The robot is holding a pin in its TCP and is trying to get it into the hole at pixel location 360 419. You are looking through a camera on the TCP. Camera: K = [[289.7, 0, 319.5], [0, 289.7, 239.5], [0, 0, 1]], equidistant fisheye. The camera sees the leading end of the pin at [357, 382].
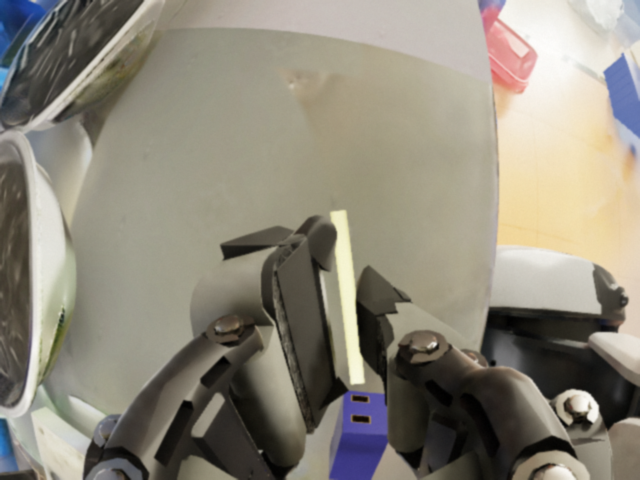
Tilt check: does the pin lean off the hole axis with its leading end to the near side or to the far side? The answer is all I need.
near side
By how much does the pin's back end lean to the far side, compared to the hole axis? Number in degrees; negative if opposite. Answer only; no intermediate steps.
3
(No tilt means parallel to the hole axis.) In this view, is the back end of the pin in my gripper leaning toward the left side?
Yes
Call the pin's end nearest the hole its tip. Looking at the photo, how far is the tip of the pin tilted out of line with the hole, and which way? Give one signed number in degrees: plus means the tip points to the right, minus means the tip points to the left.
16°
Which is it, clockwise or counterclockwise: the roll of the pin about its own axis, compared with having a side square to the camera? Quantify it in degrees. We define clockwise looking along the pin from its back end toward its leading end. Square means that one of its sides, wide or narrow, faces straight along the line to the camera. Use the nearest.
Unclear from this view: somewhere between 13 degrees clockwise and 15 degrees counterclockwise. A closer look or another angle would help.
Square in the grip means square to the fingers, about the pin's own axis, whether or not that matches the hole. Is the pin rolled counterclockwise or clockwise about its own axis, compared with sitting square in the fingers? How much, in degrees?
Unclear from this view: somewhere between 9 degrees clockwise and 19 degrees counterclockwise. A closer look or another angle would help.
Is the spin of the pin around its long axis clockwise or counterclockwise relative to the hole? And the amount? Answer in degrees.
Hard to tell from this view: probably between 21 degrees clockwise and 7 degrees counterclockwise. I'd look again from closer, or from another side.
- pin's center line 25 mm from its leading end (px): [351, 325]
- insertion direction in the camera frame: [-0.12, 0.97, 0.21]
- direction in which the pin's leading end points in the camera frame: [0.13, 0.99, 0.08]
